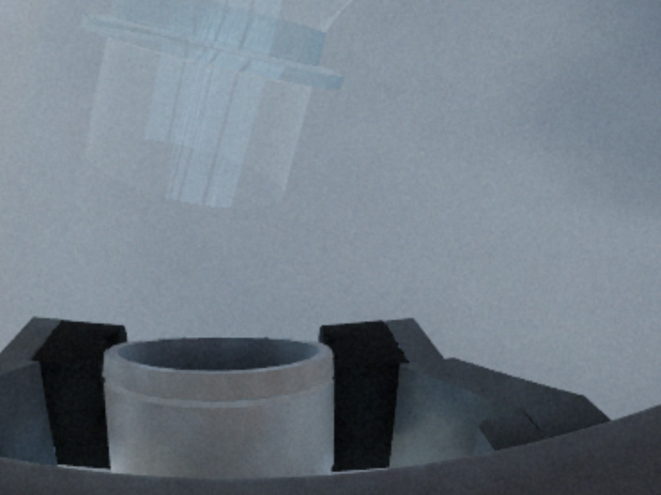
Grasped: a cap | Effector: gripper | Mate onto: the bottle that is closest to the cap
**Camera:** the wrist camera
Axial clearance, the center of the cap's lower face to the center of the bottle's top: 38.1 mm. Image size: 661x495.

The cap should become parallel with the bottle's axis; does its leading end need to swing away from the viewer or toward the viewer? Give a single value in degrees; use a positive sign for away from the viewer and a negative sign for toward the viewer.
-24
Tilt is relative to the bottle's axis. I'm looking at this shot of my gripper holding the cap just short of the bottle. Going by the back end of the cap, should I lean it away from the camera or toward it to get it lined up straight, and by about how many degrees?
Away from the camera, 24°
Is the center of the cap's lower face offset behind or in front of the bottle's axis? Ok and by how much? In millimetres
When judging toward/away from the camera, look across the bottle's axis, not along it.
Hard to tell from this view: probably between 5 mm in front and 5 mm behind. A closer look or another angle would help.
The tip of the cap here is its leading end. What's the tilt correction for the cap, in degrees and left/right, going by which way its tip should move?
14° right
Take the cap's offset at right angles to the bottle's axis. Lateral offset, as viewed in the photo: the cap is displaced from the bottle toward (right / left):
Right
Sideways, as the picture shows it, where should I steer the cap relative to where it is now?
Further left
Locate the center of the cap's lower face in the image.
(218, 351)
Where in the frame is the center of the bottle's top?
(210, 58)
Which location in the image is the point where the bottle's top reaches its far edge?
(219, 53)
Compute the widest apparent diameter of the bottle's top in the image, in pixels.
265 px
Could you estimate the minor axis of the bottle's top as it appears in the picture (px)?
18 px
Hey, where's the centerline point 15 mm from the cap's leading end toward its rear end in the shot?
(221, 451)
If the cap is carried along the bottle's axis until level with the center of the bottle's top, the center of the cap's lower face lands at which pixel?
(288, 79)
